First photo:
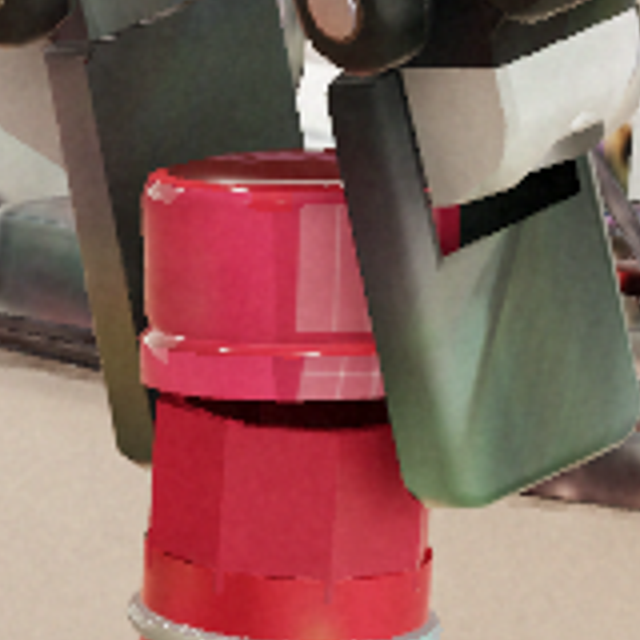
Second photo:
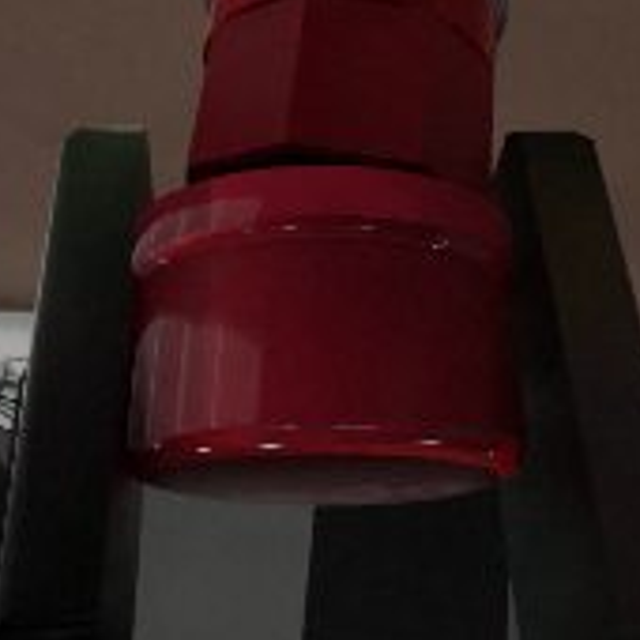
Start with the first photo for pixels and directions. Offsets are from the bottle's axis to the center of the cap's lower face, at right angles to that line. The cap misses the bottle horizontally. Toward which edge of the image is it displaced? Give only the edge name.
right
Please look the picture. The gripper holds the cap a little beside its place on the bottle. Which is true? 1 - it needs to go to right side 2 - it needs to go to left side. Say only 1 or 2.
2
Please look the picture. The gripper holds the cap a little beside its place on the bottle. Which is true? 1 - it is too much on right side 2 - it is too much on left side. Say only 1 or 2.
1
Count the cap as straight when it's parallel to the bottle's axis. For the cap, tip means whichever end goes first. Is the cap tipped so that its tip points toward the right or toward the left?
Its tip points toward the right.
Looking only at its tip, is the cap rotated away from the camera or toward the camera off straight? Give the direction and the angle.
Toward the camera, 5°
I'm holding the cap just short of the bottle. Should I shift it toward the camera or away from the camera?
I should shift it toward the camera.
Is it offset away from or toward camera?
Away
